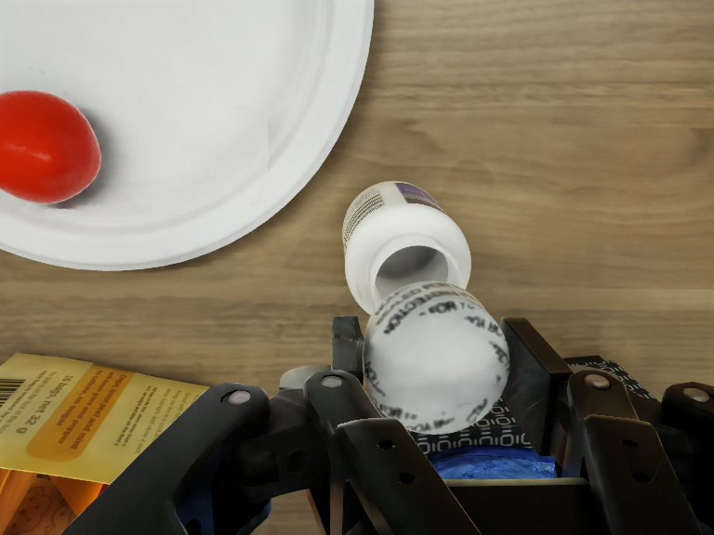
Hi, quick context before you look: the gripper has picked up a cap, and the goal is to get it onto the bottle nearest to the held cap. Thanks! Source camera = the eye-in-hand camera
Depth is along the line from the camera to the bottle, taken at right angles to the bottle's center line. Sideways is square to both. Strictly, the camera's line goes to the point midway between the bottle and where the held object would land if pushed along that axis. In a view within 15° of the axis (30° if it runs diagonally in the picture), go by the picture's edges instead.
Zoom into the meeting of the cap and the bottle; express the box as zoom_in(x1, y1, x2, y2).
zoom_in(300, 200, 590, 490)
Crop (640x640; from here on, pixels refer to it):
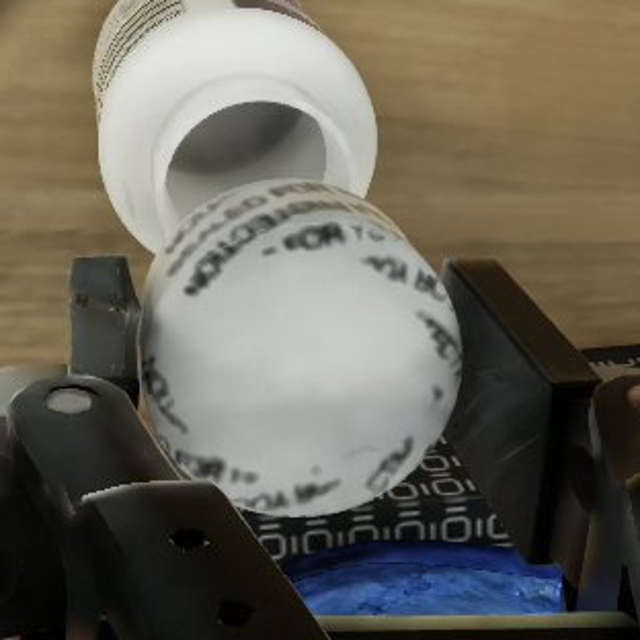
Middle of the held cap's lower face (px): [283, 315]
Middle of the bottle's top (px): [256, 191]
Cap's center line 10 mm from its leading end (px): [297, 347]
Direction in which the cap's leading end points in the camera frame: [-0.06, -0.27, 0.96]
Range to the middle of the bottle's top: 19.8 cm
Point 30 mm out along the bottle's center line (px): [289, 266]
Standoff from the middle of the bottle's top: 2.95 cm
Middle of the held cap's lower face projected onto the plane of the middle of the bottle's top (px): [252, 235]
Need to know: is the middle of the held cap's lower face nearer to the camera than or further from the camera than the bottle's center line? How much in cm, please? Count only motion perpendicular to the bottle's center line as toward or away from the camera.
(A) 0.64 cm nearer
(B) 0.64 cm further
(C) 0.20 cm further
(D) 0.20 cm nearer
B
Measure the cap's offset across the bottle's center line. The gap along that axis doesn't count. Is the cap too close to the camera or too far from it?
Too far
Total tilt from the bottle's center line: 2°
